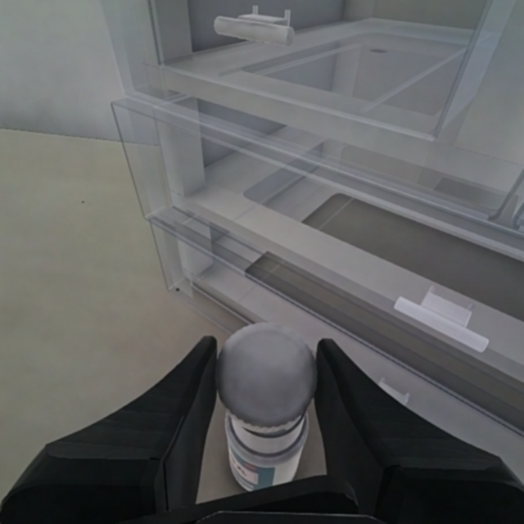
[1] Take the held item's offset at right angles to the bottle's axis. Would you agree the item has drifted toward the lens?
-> No
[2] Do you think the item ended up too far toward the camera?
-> No
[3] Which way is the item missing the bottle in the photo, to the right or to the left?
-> It's missing it to the left.
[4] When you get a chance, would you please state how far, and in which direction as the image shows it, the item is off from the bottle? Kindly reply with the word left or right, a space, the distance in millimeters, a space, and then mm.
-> left 2.3 mm
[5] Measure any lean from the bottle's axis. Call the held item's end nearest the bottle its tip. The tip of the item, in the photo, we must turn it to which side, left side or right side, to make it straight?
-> right
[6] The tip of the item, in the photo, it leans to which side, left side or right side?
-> left
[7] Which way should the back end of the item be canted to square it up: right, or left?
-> It should be canted left.
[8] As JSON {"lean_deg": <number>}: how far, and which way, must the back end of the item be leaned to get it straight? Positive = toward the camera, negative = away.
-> {"lean_deg": -15}
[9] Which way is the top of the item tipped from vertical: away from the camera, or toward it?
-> toward
